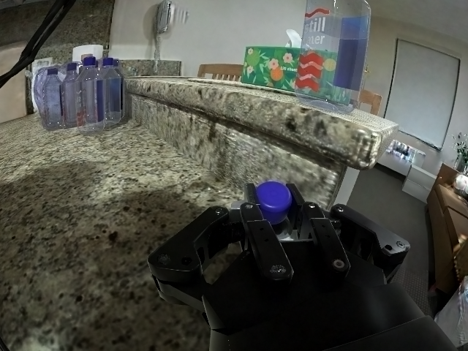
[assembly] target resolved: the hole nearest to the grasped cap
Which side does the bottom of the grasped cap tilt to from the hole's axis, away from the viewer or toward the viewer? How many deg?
Away, 19°

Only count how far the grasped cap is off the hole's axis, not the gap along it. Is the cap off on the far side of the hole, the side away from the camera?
No

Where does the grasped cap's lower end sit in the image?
[270, 209]

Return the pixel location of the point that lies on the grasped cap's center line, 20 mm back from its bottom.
[273, 193]

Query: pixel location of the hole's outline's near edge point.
[269, 236]

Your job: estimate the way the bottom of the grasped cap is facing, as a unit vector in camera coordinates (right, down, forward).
[0.00, 0.70, 0.71]

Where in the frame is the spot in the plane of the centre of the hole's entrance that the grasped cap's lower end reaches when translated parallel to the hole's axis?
[265, 226]
